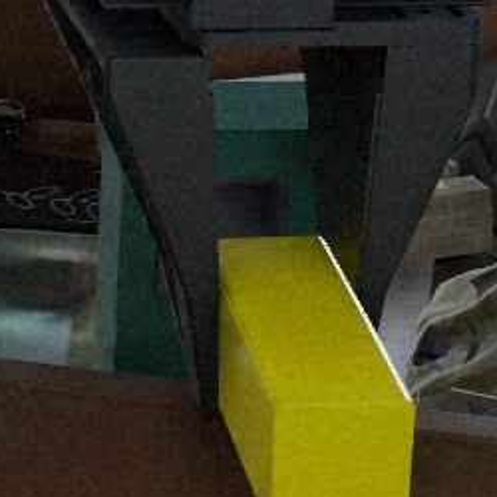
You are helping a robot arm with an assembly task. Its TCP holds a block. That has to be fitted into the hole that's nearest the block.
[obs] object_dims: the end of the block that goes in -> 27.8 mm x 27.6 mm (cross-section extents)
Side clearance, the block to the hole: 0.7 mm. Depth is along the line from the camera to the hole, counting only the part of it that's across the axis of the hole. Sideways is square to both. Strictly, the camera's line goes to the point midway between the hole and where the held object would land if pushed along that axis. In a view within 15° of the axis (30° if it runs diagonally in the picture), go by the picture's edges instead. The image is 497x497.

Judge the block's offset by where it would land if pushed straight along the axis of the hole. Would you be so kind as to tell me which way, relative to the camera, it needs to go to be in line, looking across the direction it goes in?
Away from the camera

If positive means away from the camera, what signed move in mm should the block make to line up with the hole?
+19 mm

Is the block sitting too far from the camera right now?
No
